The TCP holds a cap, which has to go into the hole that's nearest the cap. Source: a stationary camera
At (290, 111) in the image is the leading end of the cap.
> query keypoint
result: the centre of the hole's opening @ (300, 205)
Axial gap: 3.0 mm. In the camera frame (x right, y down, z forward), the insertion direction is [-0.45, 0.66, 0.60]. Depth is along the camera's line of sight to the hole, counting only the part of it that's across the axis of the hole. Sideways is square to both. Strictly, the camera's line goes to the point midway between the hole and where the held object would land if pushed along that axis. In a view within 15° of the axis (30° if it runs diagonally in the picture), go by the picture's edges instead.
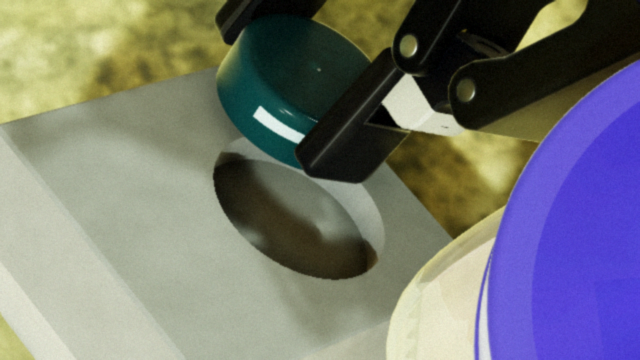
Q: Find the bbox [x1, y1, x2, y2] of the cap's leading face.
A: [215, 50, 363, 174]
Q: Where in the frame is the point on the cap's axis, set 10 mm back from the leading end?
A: (310, 82)
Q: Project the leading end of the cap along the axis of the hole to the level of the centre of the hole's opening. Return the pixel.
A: (285, 119)
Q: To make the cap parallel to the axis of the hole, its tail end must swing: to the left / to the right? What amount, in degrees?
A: Left, 1 deg
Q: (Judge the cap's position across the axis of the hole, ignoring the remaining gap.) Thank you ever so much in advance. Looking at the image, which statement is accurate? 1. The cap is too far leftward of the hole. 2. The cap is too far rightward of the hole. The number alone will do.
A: 1
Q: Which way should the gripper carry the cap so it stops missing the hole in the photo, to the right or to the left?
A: It should carry it to the right.
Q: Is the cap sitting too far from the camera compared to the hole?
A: Yes
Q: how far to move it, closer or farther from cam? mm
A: closer, 24.8 mm
